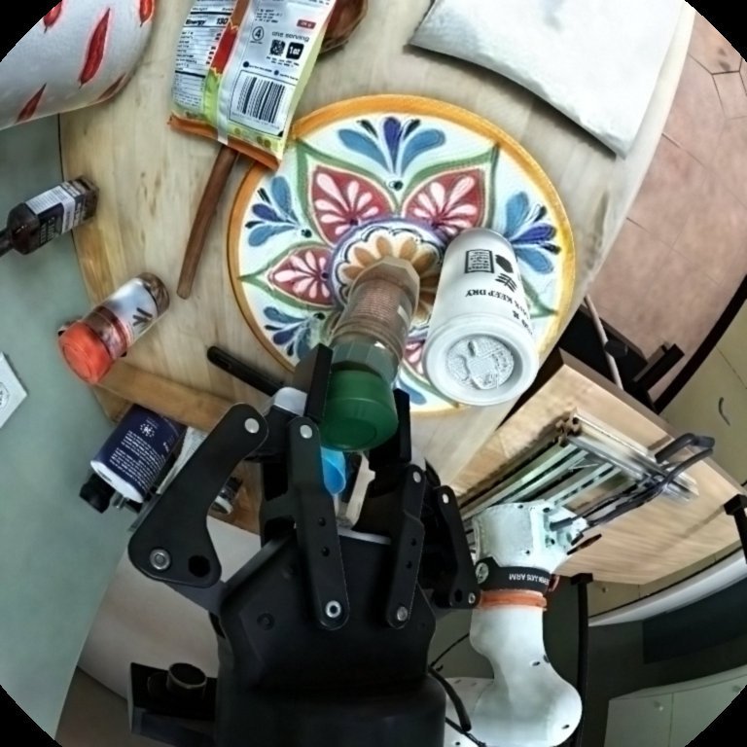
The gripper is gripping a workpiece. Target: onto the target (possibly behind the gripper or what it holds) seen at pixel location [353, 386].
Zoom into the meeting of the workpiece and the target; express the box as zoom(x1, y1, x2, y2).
zoom(290, 300, 450, 460)
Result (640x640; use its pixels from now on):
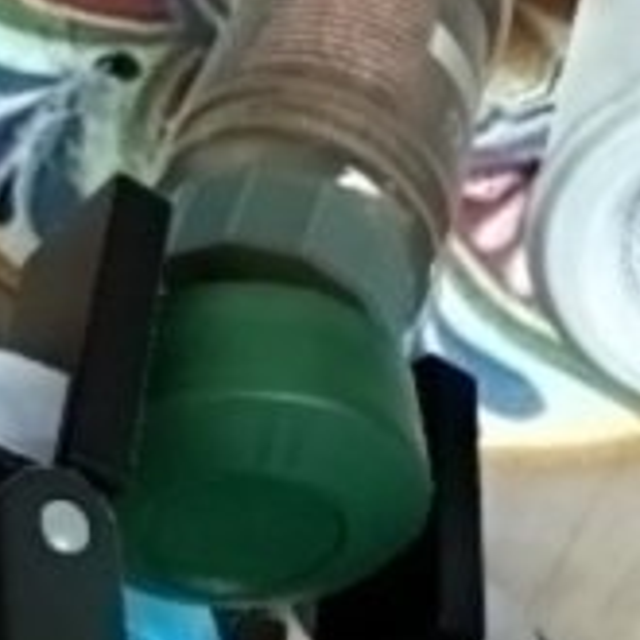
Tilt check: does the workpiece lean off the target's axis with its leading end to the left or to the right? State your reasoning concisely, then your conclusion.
Leading end at (239, 403)
10 mm back along its center line: (240, 474)
If it were straight, that would be at (217, 468)
The difference has a component of 24.1 px to the right
At about 9.21 px/mm, that's 24.1 / 9.21 = 2.6 mm
Its tail end leans asin(2.6 / 10) = 15° that way, so its leading end points to the left
Answer: left
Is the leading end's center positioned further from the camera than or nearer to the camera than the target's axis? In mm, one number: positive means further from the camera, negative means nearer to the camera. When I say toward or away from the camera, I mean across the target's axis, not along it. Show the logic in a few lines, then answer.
Leading end at (239, 403), target at (254, 346)
Gap along the axis ≈ 9.1 mm
Pushed straight on, it lands at (257, 348)
Its miss has a component of 0.6 px further from the camera
Scale that way ≈ 5.84 px/mm
Offset = 0.6 / 5.84 = 0.1 mm
Answer: 0.1
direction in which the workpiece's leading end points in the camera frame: [-0.06, -0.72, 0.69]
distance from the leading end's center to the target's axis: 0.4 mm
